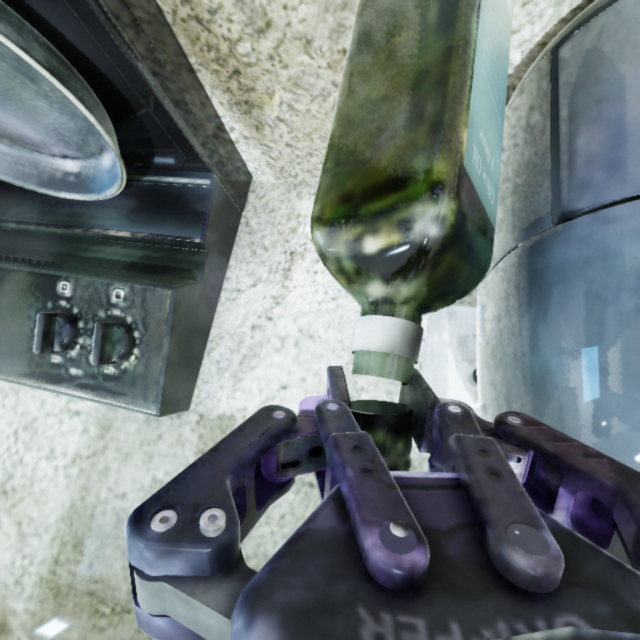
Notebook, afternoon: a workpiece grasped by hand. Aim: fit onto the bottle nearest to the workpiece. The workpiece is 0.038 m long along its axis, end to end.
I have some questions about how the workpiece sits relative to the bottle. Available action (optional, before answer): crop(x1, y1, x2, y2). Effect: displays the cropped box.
crop(310, 330, 450, 470)
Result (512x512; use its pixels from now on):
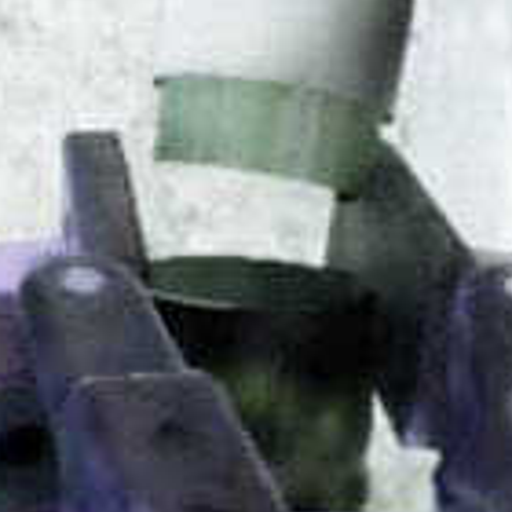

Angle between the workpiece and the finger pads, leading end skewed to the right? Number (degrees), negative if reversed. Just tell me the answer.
0

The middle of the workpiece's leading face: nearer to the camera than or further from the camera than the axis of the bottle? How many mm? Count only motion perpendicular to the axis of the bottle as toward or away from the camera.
Hard to tell from this view: somewhere between 21.0 mm nearer and 1.0 mm nearer. I'd look again from closer, or from another side.

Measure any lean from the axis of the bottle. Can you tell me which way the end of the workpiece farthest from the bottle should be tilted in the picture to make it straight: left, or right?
Left

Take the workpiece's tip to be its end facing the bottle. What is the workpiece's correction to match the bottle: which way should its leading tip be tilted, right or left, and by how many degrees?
Right, 7 degrees

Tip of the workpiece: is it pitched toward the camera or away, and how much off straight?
Toward, 13°

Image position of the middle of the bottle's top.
(258, 185)

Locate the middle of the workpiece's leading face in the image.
(242, 279)

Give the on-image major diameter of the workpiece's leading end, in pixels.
264

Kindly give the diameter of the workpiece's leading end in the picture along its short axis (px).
53

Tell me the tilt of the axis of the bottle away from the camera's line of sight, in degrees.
85

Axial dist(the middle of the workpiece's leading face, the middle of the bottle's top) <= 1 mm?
No

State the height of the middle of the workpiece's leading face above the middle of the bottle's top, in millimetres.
11.8

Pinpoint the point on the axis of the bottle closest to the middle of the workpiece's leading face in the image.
(244, 281)

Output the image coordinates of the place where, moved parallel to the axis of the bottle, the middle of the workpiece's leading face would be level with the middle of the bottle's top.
(257, 180)

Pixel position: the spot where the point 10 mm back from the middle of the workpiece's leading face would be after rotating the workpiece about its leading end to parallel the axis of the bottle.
(229, 366)
